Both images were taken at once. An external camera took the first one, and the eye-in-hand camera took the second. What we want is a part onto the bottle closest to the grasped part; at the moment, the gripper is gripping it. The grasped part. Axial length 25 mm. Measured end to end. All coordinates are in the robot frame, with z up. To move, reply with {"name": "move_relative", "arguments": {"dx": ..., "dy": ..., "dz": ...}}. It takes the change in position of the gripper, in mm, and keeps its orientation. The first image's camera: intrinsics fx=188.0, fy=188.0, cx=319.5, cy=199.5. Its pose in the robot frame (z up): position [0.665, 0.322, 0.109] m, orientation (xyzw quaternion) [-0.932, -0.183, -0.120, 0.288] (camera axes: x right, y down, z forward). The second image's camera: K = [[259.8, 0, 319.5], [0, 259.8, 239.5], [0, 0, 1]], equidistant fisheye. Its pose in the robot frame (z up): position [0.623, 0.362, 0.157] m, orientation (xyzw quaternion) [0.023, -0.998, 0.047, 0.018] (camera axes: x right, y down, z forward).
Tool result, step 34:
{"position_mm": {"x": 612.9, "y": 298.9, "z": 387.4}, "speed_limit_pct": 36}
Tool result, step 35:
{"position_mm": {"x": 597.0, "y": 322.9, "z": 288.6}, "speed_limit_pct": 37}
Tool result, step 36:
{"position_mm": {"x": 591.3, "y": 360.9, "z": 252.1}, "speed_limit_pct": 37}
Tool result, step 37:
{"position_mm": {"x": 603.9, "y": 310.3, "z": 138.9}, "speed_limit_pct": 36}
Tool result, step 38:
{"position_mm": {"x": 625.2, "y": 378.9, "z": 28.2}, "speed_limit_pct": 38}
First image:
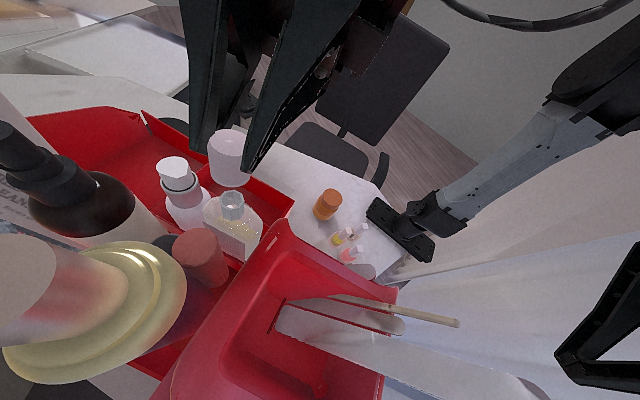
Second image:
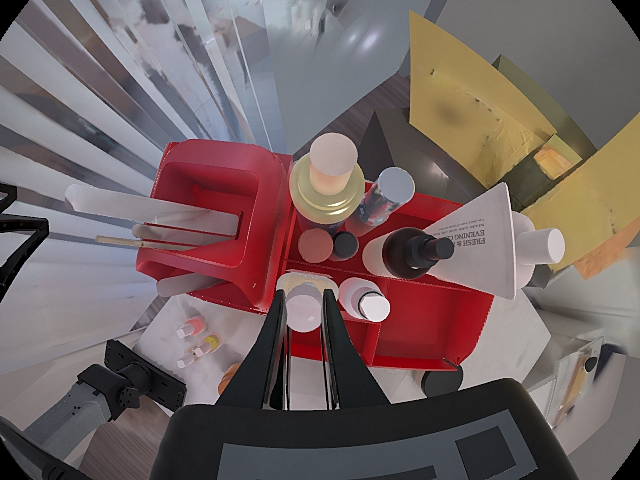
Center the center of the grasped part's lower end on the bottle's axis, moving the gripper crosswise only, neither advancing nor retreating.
{"name": "move_relative", "arguments": {"dx": -0.9, "dy": -0.4, "dz": 0.0}}

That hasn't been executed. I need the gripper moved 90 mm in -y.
{"name": "move_relative", "arguments": {"dx": 0.0, "dy": -90.0, "dz": 0.0}}

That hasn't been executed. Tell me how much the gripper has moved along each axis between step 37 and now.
{"x": 21.3, "y": 68.6, "z": -110.7}
